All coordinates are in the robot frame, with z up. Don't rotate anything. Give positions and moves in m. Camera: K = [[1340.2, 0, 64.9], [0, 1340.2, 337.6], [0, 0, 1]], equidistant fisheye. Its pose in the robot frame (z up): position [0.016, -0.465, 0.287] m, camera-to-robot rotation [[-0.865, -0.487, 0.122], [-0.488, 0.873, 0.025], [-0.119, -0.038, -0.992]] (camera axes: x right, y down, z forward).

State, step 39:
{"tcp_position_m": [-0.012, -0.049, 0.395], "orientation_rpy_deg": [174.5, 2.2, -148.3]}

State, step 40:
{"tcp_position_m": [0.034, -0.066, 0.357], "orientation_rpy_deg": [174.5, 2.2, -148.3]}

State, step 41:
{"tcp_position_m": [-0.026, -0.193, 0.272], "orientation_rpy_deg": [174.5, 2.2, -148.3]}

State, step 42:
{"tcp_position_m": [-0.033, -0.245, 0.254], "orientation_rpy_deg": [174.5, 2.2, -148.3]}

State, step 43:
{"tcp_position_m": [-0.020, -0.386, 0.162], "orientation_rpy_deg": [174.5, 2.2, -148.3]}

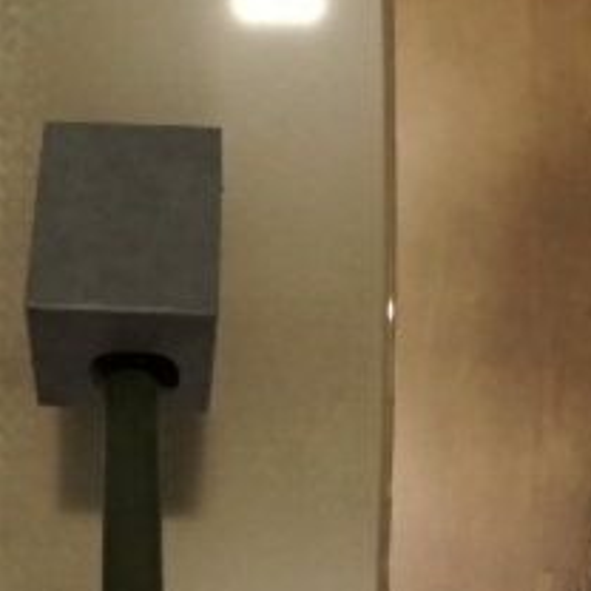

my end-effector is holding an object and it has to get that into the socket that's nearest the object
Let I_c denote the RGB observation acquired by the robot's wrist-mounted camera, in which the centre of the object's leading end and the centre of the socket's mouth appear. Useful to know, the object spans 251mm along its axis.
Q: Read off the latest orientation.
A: [174.5, 2.2, -148.3]
